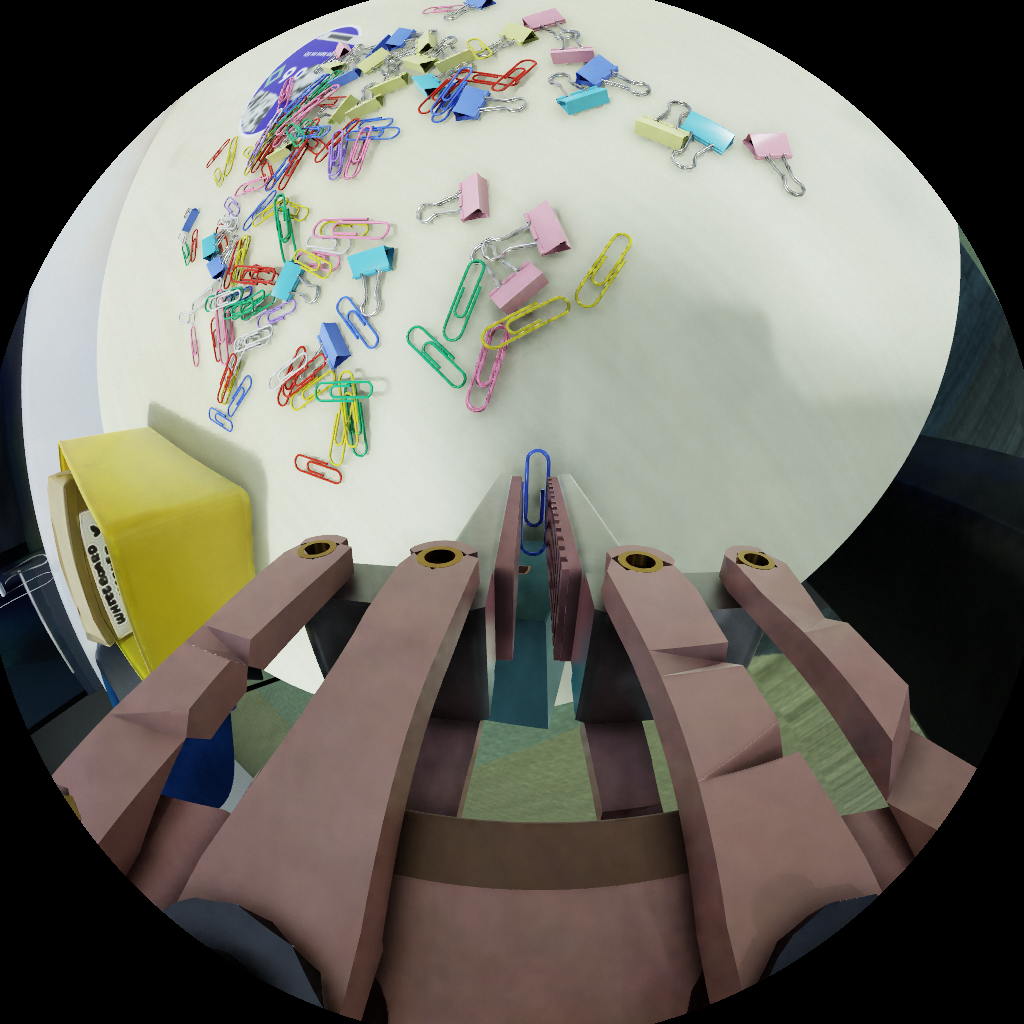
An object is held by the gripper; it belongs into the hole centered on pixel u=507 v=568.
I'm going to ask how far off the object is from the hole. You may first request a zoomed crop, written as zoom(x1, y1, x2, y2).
zoom(440, 420, 620, 600)
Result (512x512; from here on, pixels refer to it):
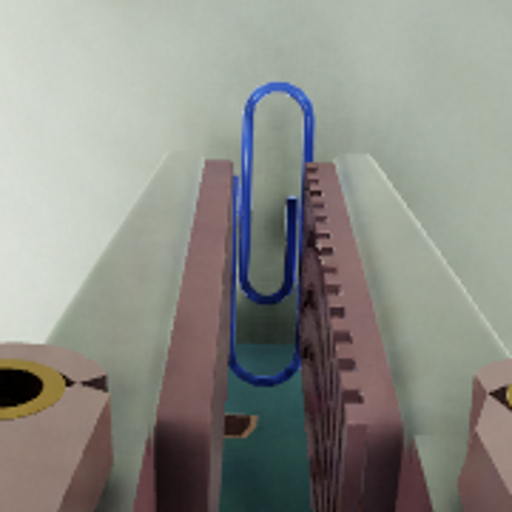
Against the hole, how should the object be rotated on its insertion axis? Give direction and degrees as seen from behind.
Clockwise 10°
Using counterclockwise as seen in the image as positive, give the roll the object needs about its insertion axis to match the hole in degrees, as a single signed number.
-10
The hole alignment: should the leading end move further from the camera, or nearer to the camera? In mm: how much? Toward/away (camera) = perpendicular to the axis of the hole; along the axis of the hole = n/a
0.4 mm further
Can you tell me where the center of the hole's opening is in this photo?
[191, 423]
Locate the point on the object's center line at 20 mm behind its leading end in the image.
[268, 210]
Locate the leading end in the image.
[263, 386]
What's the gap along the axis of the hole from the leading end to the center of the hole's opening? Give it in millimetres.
4.1 mm
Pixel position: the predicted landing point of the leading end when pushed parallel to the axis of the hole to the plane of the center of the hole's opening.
[264, 420]
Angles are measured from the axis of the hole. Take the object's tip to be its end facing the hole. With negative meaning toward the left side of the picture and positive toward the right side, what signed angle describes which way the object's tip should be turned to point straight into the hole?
+4°
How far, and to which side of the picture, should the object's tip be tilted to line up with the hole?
4° to the right
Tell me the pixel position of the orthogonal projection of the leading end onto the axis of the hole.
[189, 389]
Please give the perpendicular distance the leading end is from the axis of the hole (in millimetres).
8.2
